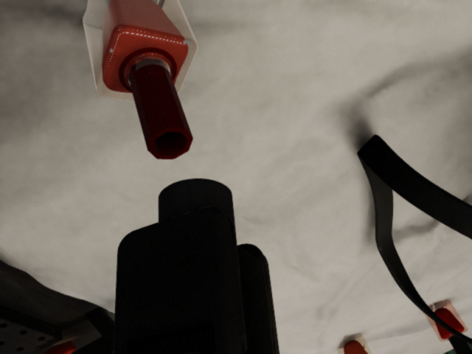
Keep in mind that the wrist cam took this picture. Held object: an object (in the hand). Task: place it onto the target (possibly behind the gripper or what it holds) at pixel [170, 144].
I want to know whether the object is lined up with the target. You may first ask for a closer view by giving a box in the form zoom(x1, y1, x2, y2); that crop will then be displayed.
zoom(70, 60, 330, 320)
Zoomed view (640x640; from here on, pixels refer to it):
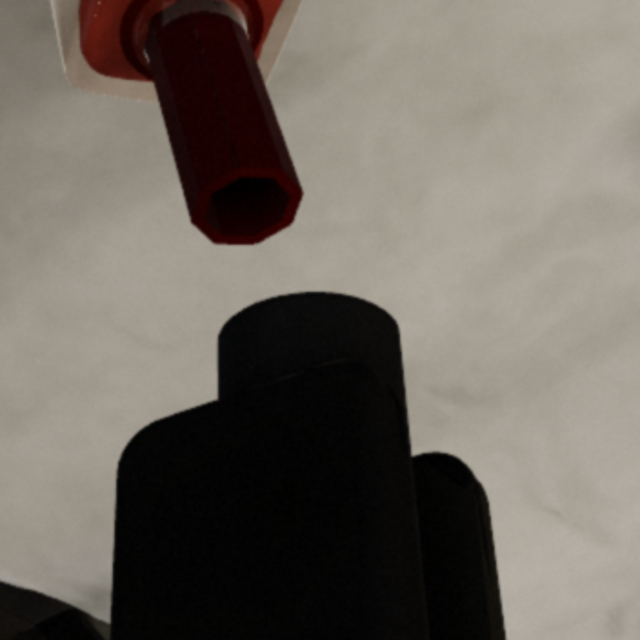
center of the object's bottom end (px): [309, 338]
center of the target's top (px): [247, 207]
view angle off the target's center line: 47.0°
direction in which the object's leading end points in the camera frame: [-0.09, -0.85, 0.53]
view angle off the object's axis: 60.3°
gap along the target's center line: 25.6 mm
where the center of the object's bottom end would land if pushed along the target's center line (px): [249, 152]

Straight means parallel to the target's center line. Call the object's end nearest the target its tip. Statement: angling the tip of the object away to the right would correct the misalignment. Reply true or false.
false

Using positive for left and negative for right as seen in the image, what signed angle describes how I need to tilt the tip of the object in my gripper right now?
12.9°

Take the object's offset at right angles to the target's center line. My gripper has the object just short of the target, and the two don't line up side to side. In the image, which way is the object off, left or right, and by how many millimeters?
Right, 1.9 mm

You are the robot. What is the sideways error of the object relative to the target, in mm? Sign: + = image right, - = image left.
+1.9 mm

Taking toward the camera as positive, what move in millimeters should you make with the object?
-8.0 mm

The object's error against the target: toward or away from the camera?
Toward

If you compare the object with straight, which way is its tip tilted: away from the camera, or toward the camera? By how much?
Toward the camera, 5.7 degrees
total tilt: 14.1°
